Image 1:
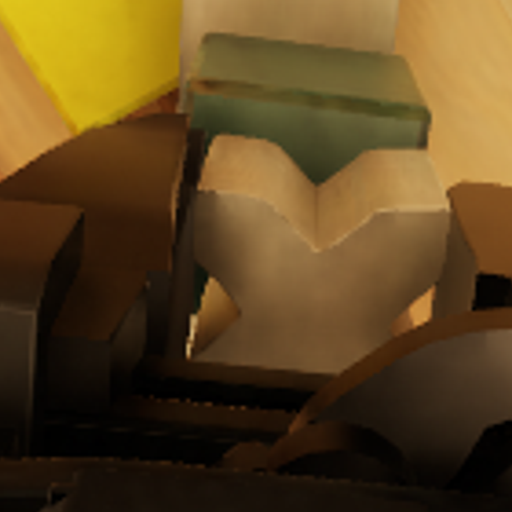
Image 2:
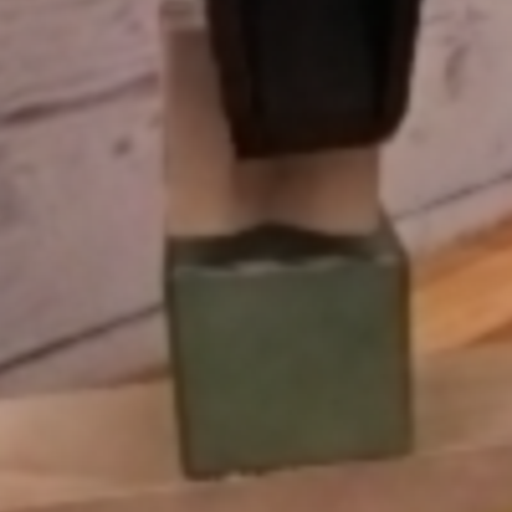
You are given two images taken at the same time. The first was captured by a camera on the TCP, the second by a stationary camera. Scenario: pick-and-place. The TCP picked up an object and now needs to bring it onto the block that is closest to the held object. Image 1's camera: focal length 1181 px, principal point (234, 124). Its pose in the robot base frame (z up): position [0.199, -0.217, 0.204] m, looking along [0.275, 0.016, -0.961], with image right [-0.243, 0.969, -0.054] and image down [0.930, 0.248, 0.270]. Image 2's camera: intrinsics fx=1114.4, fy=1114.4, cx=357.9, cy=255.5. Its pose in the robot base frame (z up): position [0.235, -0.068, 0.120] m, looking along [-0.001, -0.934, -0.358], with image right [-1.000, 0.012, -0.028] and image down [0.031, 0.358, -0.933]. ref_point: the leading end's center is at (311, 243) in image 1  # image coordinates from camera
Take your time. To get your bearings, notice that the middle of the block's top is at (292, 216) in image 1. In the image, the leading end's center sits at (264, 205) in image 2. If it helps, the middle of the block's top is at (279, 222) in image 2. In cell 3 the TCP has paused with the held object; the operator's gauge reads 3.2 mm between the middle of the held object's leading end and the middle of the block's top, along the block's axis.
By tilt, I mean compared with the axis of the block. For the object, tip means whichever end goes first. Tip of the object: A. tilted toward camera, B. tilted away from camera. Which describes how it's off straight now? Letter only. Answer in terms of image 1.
B

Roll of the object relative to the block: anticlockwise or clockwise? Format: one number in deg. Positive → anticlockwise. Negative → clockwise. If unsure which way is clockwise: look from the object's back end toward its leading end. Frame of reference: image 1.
2

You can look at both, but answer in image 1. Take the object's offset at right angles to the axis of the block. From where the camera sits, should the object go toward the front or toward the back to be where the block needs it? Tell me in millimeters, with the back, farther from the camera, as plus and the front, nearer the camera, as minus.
-2.2 mm

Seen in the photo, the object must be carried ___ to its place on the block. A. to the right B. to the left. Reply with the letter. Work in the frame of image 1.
B
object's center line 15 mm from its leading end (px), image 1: (311, 288)
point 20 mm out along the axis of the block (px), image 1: (291, 284)
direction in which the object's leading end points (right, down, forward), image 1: [0.06, -0.21, 0.98]
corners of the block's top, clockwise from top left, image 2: (165, 196), (375, 182), (412, 252), (159, 271)
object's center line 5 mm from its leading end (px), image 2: (264, 167)
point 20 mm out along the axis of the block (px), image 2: (270, 69)
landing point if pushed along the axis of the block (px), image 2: (265, 229)
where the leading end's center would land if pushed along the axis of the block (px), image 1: (310, 233)
